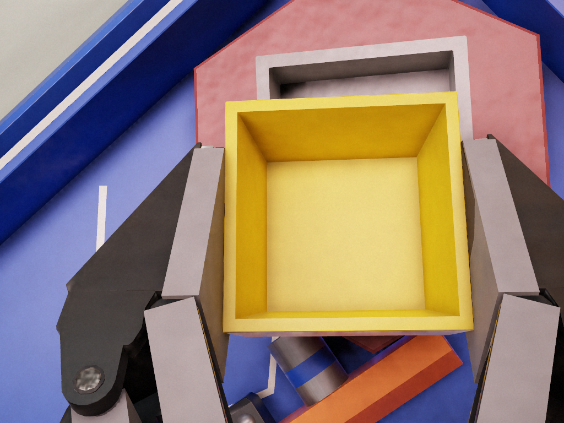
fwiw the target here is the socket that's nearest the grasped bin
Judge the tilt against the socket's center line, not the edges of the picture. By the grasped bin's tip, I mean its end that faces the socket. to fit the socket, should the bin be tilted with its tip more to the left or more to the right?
right
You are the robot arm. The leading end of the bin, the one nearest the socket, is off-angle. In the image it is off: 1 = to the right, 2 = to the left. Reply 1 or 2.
2
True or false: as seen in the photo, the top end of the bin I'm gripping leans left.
False
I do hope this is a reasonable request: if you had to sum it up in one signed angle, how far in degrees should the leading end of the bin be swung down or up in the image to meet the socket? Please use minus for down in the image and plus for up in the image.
+8.7°
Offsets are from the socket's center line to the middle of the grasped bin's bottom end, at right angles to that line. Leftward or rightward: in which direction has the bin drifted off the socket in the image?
Leftward
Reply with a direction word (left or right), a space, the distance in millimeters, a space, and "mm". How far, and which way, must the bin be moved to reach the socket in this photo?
right 4 mm
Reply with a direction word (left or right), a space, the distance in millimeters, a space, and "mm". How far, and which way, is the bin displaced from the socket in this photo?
left 4 mm
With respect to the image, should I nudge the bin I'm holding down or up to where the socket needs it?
up
